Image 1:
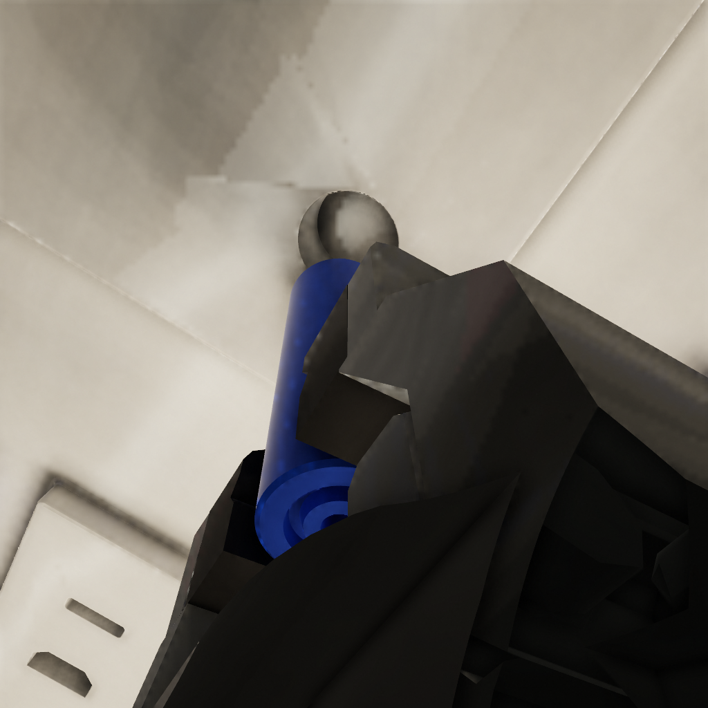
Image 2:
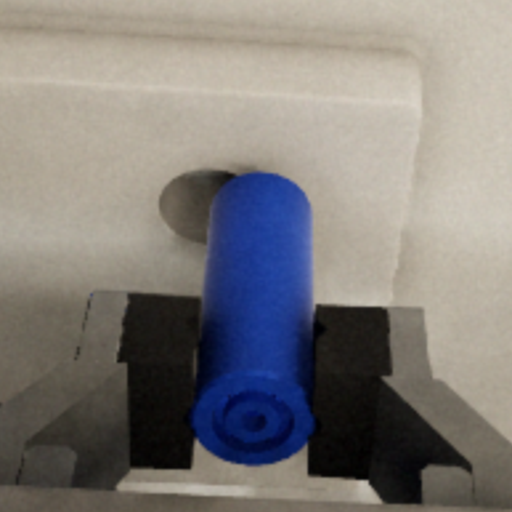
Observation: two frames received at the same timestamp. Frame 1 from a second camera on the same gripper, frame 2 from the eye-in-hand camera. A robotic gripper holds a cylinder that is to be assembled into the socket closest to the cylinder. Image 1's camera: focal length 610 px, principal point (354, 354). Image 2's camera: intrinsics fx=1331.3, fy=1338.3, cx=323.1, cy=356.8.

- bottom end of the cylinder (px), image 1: (338, 303)
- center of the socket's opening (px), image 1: (347, 243)
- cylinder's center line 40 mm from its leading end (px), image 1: (338, 463)
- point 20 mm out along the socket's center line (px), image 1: (320, 276)
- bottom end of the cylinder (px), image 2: (261, 215)
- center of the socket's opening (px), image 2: (211, 208)
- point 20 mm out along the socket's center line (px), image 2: (204, 303)
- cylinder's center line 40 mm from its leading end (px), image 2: (254, 376)
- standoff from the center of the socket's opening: 5 mm
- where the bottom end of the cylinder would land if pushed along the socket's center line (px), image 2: (262, 193)
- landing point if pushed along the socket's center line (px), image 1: (344, 294)
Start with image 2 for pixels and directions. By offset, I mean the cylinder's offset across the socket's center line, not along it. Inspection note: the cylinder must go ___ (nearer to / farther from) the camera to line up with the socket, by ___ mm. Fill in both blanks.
Farther from, 4 mm
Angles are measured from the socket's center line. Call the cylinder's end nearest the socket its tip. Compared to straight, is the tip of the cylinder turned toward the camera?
No
